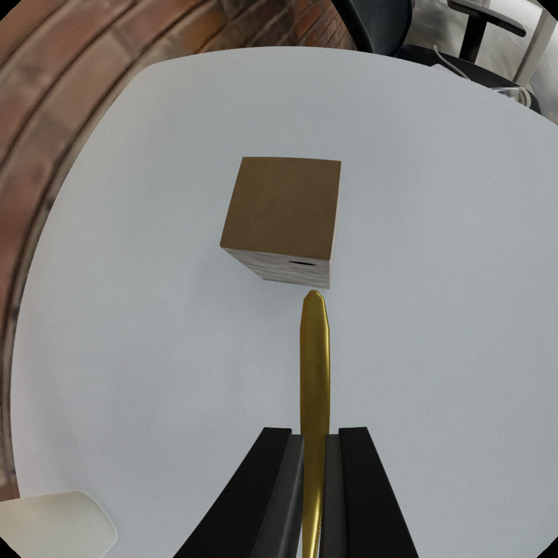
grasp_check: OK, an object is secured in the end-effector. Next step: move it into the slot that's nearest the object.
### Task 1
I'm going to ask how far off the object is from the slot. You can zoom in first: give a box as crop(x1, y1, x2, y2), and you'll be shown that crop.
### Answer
crop(220, 240, 430, 450)
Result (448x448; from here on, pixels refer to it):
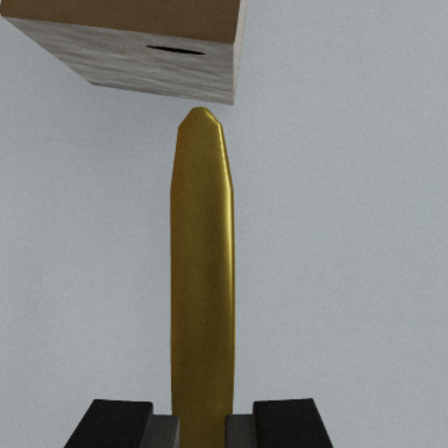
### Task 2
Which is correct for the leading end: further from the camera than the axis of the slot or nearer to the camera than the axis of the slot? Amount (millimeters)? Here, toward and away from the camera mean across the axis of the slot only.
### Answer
nearer, 6.2 mm
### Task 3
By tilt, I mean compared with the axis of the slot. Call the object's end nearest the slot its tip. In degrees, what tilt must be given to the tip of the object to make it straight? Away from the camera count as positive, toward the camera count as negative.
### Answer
-2°
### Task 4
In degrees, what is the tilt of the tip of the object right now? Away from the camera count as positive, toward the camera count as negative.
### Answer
+2°
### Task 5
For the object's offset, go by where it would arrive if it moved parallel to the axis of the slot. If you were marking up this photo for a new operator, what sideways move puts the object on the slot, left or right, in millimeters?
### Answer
Left, 3.8 mm
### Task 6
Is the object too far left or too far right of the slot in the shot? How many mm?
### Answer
Right, 3.8 mm
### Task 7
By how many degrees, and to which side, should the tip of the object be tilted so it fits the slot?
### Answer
11° to the right
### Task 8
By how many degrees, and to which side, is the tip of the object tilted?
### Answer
11° to the left
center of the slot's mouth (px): (175, 50)
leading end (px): (199, 107)
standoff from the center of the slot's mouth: 7.4 mm
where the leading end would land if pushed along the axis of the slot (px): (209, 43)
